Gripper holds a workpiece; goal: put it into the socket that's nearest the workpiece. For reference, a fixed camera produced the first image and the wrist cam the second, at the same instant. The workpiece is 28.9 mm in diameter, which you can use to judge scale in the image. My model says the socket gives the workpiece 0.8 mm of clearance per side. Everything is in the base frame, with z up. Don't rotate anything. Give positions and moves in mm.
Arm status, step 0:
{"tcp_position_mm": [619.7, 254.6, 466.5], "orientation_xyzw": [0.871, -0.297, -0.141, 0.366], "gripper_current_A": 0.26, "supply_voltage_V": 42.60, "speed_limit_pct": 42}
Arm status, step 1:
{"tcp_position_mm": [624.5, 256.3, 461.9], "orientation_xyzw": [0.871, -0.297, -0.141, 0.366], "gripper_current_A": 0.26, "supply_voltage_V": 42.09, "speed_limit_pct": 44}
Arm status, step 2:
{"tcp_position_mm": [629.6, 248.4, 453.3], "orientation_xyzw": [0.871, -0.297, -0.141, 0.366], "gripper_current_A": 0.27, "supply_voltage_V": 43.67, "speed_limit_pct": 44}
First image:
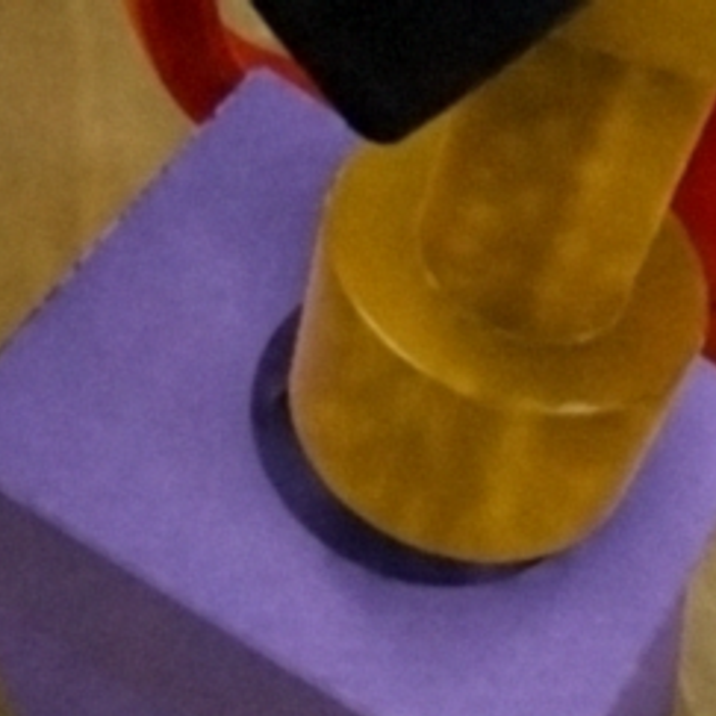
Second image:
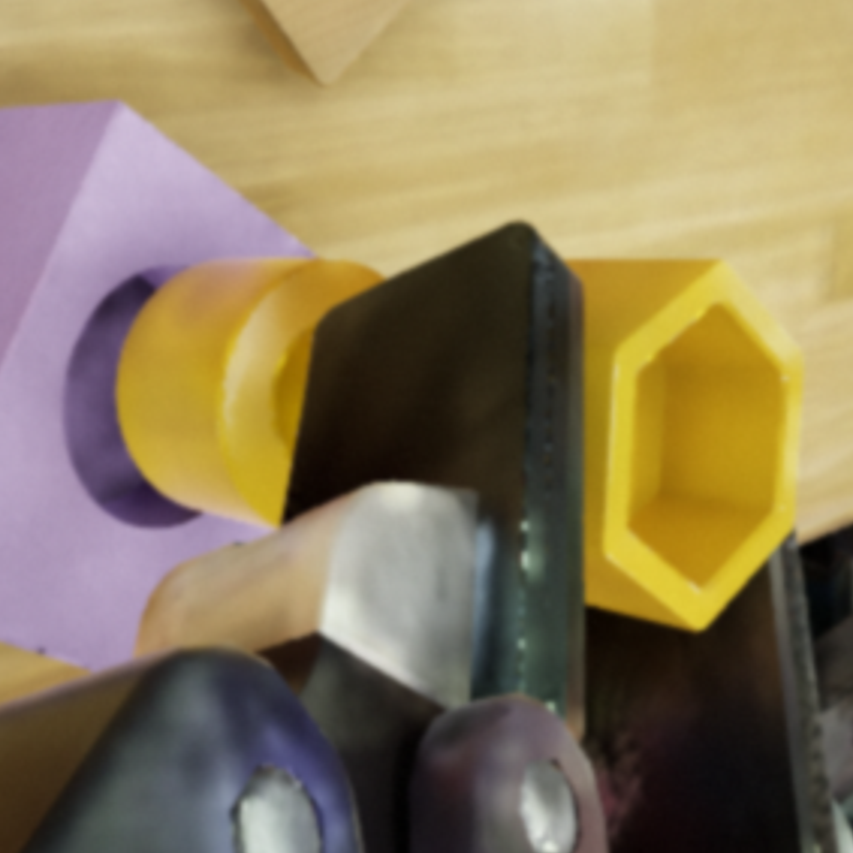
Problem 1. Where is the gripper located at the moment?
[629.6, 248.4, 453.3]

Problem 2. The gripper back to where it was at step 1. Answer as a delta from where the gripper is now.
[-5.1, 7.9, 8.6]

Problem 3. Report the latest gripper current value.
0.27 A

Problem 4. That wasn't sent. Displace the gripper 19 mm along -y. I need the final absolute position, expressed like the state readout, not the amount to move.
[629.6, 229.4, 453.3]
